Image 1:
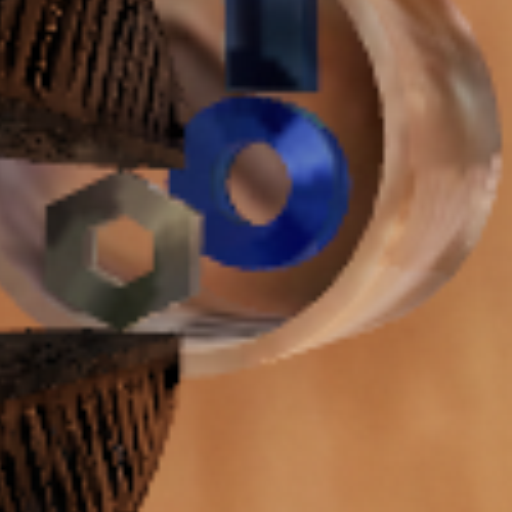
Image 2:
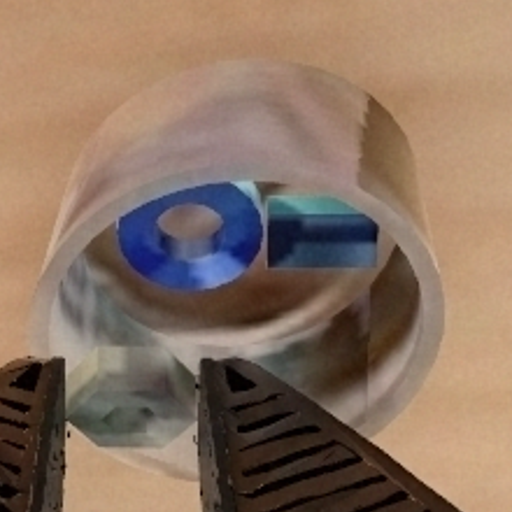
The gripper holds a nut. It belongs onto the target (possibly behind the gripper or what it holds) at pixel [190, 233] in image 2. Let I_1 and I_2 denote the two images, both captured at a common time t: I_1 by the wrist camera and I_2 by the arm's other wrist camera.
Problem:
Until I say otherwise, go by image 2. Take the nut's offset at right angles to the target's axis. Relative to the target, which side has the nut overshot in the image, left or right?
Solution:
Left
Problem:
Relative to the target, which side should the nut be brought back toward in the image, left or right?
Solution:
Right
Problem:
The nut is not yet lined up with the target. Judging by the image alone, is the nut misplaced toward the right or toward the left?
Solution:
Toward the left
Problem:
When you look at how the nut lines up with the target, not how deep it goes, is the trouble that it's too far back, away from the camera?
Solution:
Yes
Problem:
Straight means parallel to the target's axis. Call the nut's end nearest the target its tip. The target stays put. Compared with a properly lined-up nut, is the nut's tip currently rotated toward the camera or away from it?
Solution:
The tip is rotated 18° toward the camera.
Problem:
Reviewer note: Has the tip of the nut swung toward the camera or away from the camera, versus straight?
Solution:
The tip has swung 18° toward the camera.
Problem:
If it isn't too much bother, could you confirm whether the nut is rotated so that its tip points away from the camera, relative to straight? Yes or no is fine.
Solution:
No
